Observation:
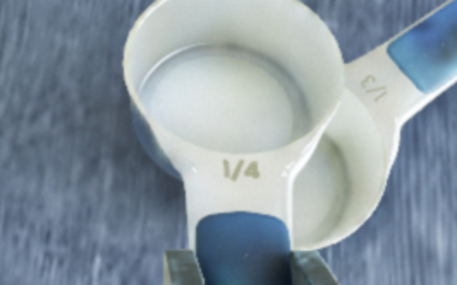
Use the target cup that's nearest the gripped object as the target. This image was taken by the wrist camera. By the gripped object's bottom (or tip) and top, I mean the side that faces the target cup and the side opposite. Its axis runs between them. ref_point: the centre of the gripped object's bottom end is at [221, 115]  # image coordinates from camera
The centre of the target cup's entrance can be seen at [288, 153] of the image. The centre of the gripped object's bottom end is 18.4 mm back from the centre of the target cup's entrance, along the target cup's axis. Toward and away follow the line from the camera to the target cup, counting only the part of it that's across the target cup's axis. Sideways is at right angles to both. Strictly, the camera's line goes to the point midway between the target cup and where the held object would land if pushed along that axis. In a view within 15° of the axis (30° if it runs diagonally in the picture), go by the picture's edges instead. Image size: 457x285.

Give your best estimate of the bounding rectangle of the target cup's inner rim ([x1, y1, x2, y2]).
[194, 67, 384, 245]
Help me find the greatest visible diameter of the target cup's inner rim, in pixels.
192
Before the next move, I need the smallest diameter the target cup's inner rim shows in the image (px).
177
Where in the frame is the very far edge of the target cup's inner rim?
[322, 74]
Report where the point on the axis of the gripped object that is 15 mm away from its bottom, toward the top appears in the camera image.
[228, 85]
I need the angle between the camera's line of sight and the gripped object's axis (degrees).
35.3
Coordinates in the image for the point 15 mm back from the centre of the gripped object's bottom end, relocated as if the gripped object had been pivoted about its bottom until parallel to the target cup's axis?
[227, 93]
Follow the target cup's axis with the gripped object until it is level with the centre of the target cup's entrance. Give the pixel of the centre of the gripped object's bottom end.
[214, 137]
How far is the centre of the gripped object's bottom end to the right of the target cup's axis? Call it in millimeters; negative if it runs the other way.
-24.4
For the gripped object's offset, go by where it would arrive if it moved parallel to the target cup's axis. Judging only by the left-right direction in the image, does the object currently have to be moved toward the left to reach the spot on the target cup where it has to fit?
No
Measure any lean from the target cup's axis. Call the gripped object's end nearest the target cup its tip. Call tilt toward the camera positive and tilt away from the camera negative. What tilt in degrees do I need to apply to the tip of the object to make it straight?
-10.3°
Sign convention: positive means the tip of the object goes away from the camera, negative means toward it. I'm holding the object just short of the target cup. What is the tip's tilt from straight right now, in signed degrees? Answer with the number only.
-10.3
